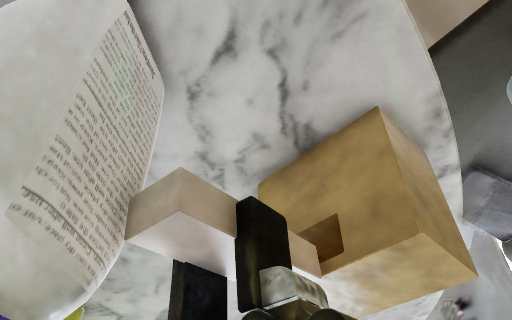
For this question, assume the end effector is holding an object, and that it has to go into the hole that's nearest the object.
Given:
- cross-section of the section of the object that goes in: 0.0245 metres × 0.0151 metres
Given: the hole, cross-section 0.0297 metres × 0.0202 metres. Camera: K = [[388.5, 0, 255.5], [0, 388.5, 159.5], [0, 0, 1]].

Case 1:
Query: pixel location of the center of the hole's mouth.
(314, 244)
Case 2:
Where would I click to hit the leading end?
(295, 271)
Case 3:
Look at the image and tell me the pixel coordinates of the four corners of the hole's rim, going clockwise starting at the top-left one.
(288, 238), (337, 212), (344, 252), (291, 276)
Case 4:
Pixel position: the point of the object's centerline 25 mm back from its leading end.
(258, 254)
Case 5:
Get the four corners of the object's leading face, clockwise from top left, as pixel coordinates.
(270, 264), (316, 245), (323, 279), (274, 297)
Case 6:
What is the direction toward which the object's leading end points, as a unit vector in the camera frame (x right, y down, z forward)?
[0.62, 0.45, 0.64]
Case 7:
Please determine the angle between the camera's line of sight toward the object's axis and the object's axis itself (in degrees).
37
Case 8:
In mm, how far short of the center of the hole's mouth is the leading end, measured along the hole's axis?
8 mm
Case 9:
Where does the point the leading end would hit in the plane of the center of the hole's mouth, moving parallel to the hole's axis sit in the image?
(306, 277)
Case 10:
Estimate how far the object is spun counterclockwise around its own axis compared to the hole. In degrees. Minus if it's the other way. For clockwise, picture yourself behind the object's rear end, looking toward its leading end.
0
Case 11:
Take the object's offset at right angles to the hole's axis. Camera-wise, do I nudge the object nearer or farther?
farther
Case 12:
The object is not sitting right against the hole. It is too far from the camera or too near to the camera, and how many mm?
Too near to the camera, by 5 mm.
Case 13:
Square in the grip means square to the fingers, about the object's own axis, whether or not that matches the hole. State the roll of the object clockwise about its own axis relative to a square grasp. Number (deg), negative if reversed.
-1
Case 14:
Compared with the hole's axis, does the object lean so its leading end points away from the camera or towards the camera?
Away
